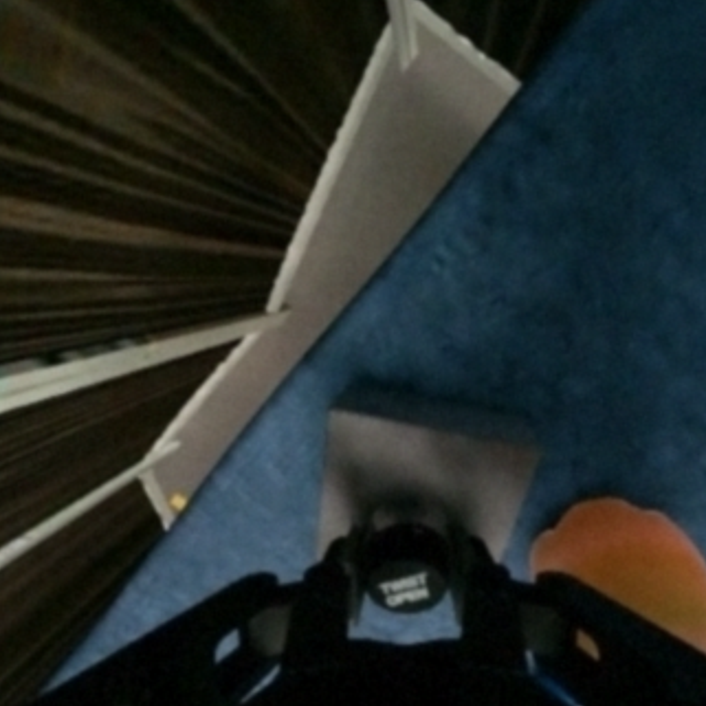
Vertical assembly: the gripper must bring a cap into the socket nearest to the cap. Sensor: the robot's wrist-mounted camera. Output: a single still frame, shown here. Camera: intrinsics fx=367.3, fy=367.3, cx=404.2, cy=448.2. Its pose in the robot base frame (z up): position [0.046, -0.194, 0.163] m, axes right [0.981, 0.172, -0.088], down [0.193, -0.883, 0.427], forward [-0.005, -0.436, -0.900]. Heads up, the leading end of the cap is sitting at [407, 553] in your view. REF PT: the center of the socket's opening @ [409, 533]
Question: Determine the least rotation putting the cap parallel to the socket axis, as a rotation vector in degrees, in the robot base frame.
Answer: [-4, -5, 0]
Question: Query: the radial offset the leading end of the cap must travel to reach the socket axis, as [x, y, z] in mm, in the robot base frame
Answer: [-0.3, 0.1, 0.0]
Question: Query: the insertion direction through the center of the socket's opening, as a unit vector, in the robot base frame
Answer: [0.00, 0.00, -1.00]
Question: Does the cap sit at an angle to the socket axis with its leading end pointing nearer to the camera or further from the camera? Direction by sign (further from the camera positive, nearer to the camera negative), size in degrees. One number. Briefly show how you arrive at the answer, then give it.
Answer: If it were straight, the cap would be seen about 42° from end-on
It's seen about 47° from end-on
Its back end leans 47 - 42 = 5° further from the camera, so its leading end points nearer to the camera
So: -5
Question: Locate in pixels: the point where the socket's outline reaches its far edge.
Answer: [405, 564]
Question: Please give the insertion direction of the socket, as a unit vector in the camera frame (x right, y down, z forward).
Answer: [0.09, -0.43, 0.90]
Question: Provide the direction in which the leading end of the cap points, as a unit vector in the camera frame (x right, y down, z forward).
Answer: [0.01, -0.51, 0.86]
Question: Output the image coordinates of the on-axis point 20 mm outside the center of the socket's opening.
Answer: [405, 566]
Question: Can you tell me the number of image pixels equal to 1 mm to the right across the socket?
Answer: 2.3
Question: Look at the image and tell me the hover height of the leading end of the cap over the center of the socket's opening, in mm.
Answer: 12.6 mm
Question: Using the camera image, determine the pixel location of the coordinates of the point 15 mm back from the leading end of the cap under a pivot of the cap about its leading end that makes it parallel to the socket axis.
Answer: [404, 581]
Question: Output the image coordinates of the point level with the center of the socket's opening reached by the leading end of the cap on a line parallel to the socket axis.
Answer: [410, 533]
